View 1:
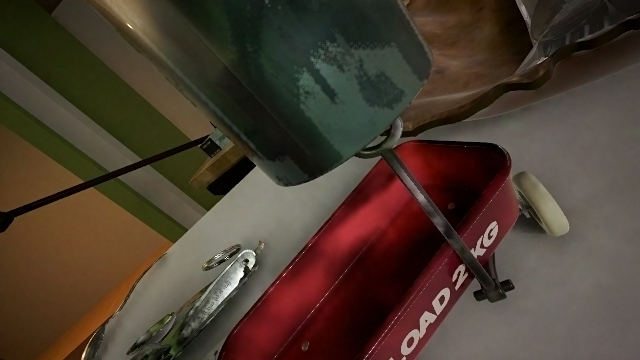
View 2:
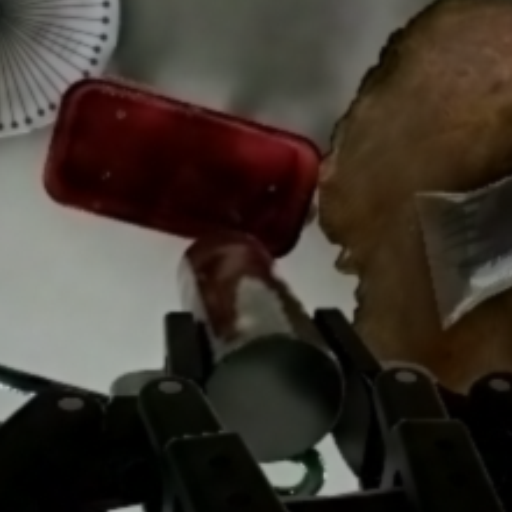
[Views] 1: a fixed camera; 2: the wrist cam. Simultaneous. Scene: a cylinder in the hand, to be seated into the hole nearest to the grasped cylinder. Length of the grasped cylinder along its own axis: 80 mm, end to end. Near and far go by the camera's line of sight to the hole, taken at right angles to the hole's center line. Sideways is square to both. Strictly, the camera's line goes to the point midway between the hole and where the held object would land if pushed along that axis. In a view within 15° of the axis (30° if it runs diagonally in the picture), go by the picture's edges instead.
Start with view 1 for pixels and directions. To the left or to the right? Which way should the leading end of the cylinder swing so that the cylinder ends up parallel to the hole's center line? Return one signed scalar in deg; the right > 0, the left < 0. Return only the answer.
0

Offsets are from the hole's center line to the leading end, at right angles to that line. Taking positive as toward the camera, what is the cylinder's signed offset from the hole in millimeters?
+19.9 mm

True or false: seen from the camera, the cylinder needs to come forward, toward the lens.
False
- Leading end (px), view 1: (344, 117)
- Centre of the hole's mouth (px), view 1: (343, 264)
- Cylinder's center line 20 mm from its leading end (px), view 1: (260, 12)
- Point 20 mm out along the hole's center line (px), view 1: (295, 221)
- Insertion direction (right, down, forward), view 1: [0.64, 0.66, 0.39]
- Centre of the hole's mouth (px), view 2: (184, 171)
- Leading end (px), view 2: (225, 277)
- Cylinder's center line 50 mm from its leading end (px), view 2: (251, 343)
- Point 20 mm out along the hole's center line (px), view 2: (188, 183)
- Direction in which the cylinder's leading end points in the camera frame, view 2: [-0.01, -0.24, 0.97]
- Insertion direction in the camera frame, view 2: [0.00, -0.24, 0.97]
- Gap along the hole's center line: 36.9 mm
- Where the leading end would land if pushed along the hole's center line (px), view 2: (214, 244)
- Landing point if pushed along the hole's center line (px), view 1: (447, 243)
